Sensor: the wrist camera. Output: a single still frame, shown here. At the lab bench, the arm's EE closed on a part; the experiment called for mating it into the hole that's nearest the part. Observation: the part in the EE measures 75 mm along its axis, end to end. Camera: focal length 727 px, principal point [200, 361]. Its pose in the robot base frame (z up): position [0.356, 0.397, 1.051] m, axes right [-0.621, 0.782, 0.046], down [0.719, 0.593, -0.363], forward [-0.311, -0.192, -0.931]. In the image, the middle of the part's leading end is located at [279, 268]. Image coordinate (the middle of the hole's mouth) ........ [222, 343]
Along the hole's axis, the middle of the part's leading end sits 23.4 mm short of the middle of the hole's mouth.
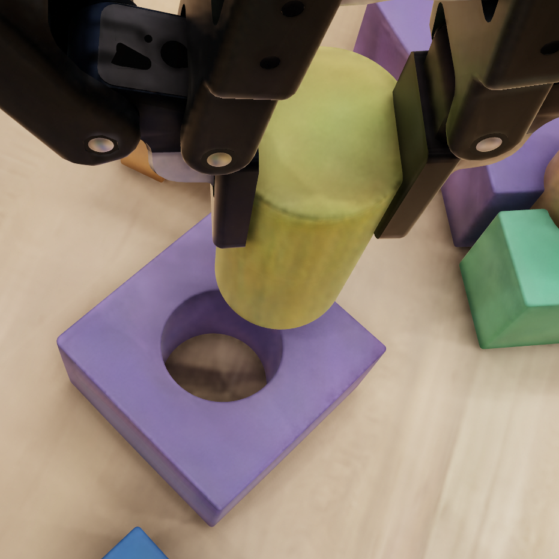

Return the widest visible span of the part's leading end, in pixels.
129
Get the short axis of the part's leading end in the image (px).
121
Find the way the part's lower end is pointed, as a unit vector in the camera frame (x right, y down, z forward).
[-0.01, 0.23, 0.97]
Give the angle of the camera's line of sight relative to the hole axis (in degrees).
23.1
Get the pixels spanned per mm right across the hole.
3.1
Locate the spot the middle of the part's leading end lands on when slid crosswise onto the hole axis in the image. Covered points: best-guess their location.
[228, 312]
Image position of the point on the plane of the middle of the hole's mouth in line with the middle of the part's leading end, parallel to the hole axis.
[268, 302]
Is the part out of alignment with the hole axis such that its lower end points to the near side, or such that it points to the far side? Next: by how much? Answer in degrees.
8.2° to the far side
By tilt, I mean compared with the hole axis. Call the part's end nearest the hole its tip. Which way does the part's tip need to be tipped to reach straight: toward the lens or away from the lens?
Toward the lens, by 8.2°.
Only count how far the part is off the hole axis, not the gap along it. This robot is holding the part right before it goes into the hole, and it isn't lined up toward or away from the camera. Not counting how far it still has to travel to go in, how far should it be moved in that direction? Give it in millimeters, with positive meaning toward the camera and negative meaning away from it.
+18 mm
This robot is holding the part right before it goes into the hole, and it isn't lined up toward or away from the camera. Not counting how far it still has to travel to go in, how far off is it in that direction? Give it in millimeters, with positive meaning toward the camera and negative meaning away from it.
-18 mm
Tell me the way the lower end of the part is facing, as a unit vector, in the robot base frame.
[-0.13, -0.05, -0.99]
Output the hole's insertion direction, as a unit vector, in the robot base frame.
[0.00, 0.00, -1.00]
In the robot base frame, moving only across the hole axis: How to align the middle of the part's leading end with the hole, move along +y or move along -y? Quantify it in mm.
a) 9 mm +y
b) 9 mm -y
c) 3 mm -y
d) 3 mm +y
c
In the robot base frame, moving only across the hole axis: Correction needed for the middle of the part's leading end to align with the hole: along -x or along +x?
+x
